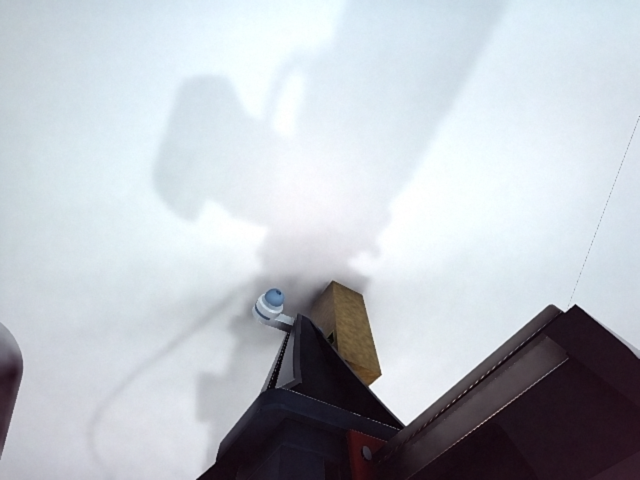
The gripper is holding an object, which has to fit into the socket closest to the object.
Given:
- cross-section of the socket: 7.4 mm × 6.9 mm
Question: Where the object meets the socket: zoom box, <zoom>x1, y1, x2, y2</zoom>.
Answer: <zoom>250, 290, 350, 390</zoom>
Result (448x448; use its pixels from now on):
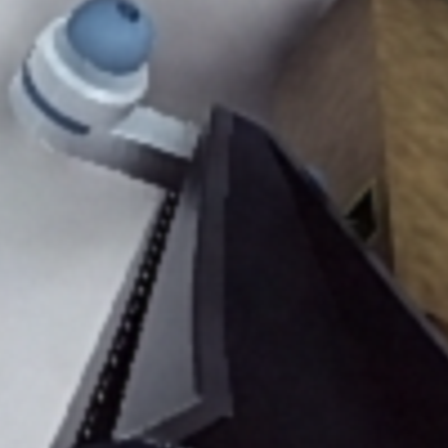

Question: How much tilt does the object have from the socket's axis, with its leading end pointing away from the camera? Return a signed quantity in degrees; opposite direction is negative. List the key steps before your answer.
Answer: If it were straight, the object would be seen about 67° from end-on
It's seen about 63° from end-on
Its tail end leans 67 - 63 = 4° nearer to the camera, so its leading end points further from the camera
Answer: 4
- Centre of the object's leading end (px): (314, 207)
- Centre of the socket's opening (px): (359, 224)
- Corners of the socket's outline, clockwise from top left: (372, 184), (375, 232), (345, 264), (344, 216)
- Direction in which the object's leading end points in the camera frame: [0.84, 0.46, 0.30]
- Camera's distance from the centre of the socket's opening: 14.9 cm
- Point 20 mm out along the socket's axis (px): (222, 166)
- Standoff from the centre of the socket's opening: 5.8 mm
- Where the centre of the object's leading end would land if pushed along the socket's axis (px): (352, 223)
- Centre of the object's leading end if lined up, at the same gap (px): (321, 207)
